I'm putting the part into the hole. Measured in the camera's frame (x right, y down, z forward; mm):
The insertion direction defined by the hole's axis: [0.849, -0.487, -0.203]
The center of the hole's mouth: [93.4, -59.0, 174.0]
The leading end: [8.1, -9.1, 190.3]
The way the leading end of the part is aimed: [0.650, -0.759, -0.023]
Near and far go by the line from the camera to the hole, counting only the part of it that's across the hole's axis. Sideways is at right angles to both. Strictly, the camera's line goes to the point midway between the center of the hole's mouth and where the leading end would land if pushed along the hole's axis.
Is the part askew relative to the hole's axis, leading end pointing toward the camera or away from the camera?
away
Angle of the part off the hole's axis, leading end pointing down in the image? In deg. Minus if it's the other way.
-19
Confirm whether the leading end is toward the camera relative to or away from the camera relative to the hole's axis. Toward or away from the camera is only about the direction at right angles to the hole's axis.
toward
